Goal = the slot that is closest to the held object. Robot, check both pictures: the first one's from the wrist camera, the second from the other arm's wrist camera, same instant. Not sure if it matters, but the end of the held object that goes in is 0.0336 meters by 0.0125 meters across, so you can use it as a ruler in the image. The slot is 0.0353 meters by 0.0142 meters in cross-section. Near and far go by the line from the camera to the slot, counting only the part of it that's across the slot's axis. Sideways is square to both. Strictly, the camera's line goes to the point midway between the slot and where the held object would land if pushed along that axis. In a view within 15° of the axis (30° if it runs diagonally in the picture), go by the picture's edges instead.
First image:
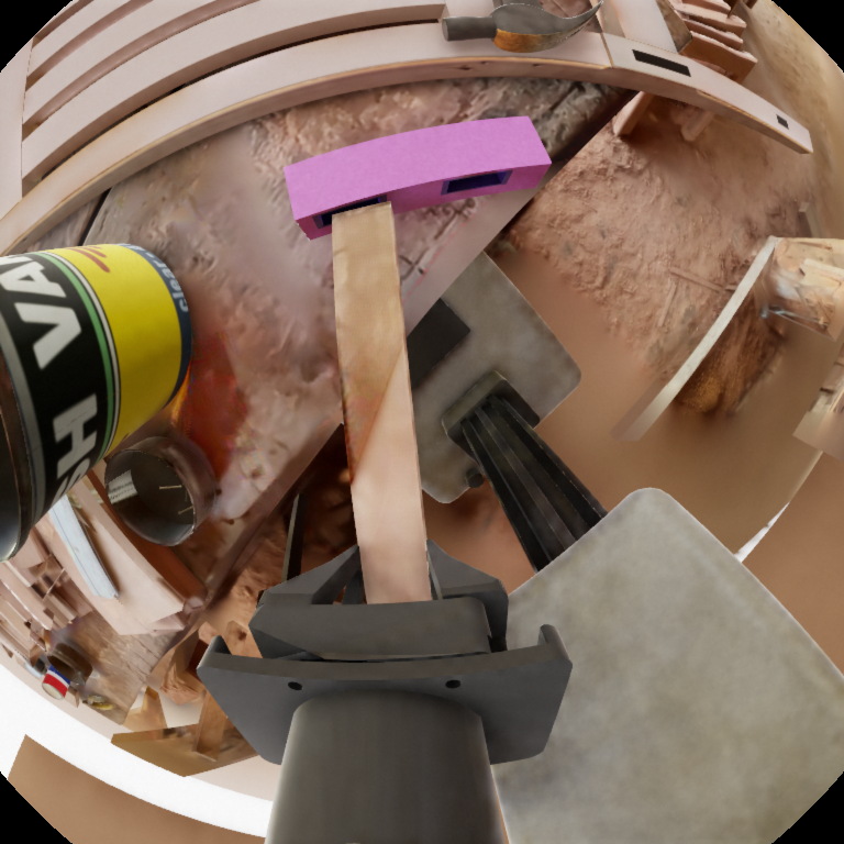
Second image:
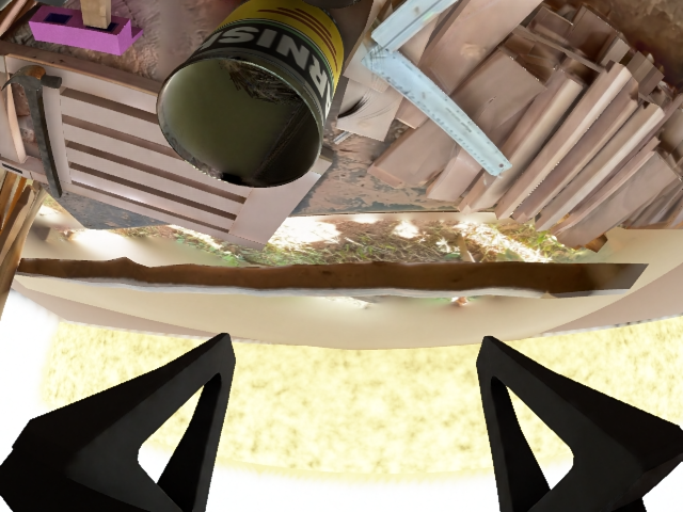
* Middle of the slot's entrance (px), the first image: [350, 211]
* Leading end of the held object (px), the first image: [362, 212]
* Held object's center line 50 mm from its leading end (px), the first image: [368, 290]
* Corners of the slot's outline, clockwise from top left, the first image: [318, 215], [379, 197], [381, 208], [323, 226]
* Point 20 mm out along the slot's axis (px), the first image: [359, 241]
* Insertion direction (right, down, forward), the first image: [-0.28, -0.96, -0.09]
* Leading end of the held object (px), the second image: [97, 23]
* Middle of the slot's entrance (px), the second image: [102, 25]
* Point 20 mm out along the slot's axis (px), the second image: [100, 14]
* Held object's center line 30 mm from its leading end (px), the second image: [96, 9]
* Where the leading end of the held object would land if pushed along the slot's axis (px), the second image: [97, 25]
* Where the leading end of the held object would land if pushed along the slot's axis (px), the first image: [361, 207]
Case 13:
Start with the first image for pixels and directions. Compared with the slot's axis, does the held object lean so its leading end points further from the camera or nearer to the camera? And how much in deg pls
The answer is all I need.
Further, 8°
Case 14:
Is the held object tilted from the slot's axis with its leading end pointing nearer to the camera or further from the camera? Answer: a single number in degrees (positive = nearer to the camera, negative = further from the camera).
-8
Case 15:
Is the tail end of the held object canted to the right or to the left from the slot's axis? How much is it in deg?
Left, 10°
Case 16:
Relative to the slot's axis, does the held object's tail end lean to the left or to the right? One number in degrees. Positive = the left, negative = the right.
10
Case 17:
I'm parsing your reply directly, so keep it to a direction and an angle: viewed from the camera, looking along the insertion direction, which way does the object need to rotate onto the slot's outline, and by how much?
clockwise 6°
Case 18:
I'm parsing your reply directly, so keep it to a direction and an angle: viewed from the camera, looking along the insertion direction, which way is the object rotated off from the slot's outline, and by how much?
counterclockwise 6°
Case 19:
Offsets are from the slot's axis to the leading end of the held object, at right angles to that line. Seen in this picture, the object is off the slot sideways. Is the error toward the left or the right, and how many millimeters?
Toward the right, 6.5 mm
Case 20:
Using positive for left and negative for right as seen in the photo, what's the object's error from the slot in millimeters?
-6.5 mm
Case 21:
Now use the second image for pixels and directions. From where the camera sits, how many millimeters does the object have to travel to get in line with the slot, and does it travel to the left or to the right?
5.6 mm, to the right
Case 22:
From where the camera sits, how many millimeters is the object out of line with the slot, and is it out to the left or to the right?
5.6 mm, to the left
